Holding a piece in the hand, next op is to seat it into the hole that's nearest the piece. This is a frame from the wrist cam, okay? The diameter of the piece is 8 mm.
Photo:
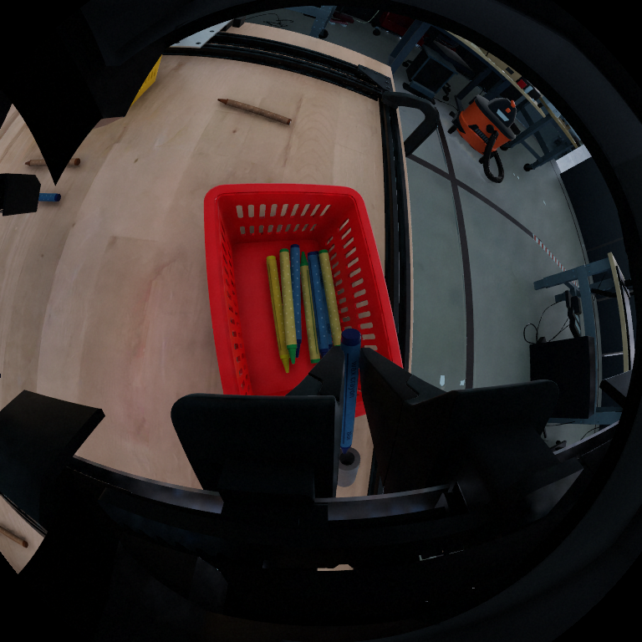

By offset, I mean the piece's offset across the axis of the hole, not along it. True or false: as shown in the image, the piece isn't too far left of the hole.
False

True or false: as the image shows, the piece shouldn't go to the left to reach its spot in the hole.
True

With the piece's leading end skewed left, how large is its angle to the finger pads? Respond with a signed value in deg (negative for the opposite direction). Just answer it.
0.1

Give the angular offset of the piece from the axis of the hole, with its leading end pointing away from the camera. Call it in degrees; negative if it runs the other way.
-6.1

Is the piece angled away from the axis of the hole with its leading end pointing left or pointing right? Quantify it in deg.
1.5° right

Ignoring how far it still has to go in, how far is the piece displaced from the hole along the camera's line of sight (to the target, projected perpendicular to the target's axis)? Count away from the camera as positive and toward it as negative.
+3 mm

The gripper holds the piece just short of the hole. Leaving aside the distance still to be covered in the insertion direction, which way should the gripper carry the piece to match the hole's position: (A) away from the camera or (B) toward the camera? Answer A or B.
B
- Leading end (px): (344, 453)
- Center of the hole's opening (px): (347, 458)
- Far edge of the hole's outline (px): (348, 451)
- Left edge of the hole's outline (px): (339, 457)
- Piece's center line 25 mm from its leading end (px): (345, 431)
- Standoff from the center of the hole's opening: 2 mm
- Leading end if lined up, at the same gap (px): (347, 457)
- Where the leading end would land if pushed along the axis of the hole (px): (344, 454)
